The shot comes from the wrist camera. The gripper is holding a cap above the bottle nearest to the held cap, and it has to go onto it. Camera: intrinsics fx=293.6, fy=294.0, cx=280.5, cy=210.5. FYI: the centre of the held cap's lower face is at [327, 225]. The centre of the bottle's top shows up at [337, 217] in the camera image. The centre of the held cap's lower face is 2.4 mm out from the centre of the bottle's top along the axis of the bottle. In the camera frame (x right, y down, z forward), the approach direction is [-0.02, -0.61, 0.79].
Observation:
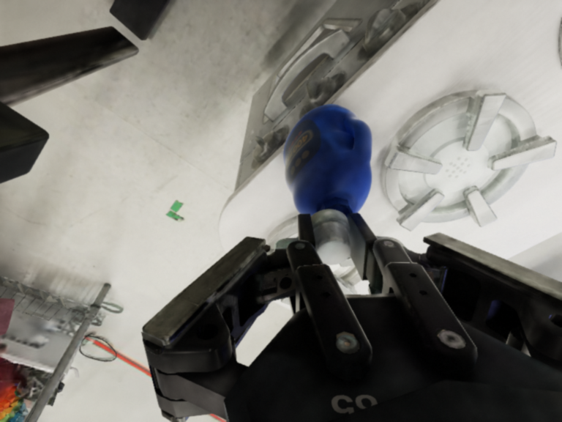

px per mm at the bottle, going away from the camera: 1.3

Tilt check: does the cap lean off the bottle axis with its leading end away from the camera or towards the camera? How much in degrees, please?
0 degrees
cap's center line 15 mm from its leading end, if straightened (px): [330, 242]
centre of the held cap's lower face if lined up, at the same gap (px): [338, 219]
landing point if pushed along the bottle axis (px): [326, 222]
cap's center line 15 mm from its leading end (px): [331, 242]
